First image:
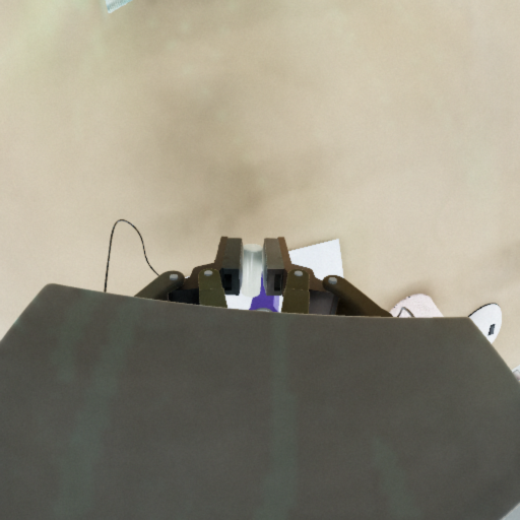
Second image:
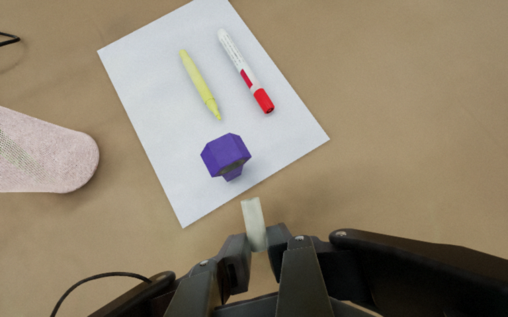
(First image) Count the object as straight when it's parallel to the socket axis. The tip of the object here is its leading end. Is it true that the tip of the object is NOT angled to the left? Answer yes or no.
no
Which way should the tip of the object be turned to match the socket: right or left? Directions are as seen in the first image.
Right
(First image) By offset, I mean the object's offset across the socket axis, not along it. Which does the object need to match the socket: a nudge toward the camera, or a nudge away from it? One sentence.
It needs a nudge away from the camera.
